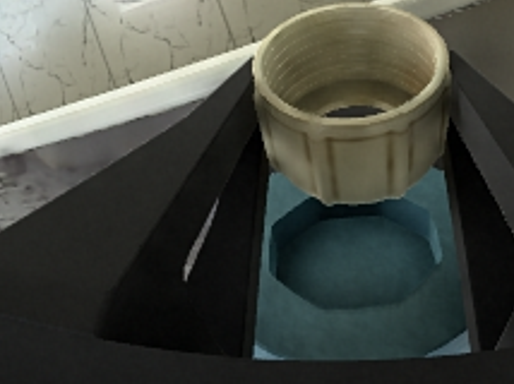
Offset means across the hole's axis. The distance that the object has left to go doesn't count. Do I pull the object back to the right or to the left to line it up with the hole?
left

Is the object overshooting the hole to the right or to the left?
right

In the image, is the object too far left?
No

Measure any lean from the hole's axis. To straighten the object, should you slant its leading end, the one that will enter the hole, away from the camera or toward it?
toward

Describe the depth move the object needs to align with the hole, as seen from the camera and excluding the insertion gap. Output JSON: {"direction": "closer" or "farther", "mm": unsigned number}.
{"direction": "closer", "mm": 4.1}

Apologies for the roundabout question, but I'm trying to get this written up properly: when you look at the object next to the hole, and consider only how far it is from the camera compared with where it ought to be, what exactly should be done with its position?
Move it closer to the camera

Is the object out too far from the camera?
Yes
